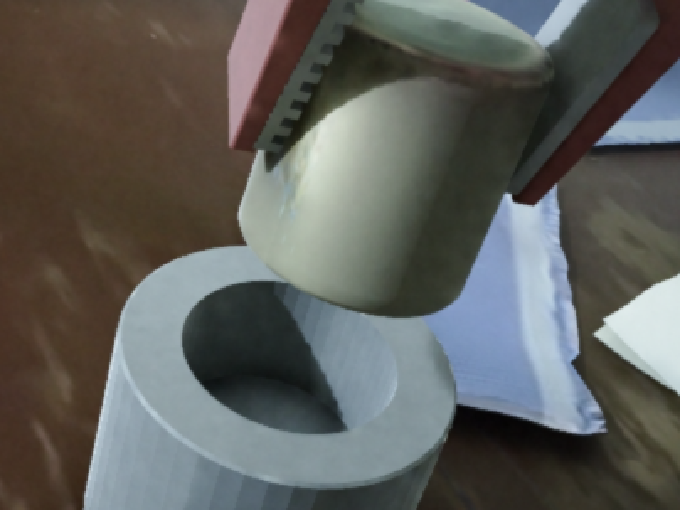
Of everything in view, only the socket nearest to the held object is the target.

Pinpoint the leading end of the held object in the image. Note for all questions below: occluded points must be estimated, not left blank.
[349, 252]

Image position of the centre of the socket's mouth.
[290, 352]

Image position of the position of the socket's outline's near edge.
[266, 426]

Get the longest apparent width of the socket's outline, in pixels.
221

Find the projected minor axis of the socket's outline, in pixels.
145

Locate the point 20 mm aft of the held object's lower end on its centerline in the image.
[389, 145]

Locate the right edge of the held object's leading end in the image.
[460, 292]

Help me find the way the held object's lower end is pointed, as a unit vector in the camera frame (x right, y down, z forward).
[-0.29, 0.84, 0.45]

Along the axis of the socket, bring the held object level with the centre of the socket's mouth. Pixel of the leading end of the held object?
[311, 368]

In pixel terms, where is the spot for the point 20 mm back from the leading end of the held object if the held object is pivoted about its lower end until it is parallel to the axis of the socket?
[381, 151]

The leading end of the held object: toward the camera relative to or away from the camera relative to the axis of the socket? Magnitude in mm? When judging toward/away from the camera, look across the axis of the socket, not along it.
2 mm toward

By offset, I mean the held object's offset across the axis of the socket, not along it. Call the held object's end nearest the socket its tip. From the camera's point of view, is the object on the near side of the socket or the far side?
The near side.

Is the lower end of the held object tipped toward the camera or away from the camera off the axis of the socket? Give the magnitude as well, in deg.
8° toward

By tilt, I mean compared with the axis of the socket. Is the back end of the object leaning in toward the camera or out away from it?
away
